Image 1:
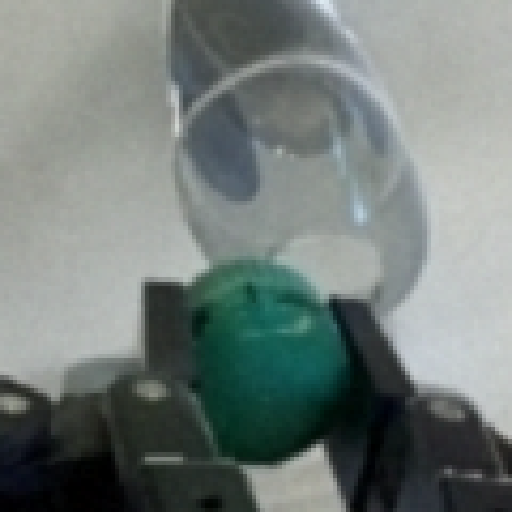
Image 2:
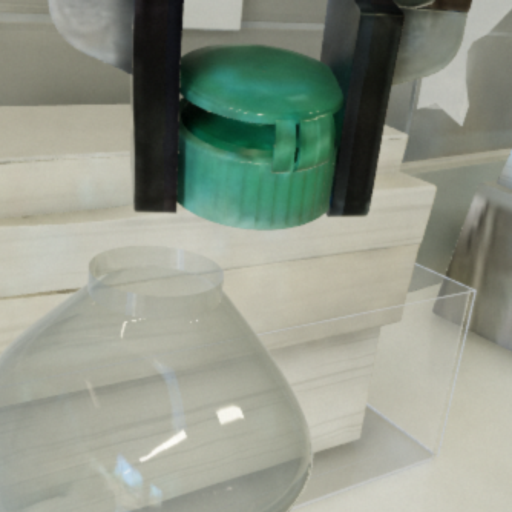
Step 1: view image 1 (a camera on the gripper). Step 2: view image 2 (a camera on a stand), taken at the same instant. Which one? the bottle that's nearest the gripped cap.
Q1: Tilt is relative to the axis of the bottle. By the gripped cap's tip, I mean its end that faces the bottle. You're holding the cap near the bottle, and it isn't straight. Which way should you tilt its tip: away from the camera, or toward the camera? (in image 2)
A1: toward
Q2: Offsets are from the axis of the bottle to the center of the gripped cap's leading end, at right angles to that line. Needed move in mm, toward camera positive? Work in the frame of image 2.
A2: 4.4 mm
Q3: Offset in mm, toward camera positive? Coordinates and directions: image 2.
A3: -4.4 mm
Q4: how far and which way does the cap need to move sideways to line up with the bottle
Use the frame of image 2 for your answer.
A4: 15.0 mm left
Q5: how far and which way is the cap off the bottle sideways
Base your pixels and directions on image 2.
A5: 15.0 mm right
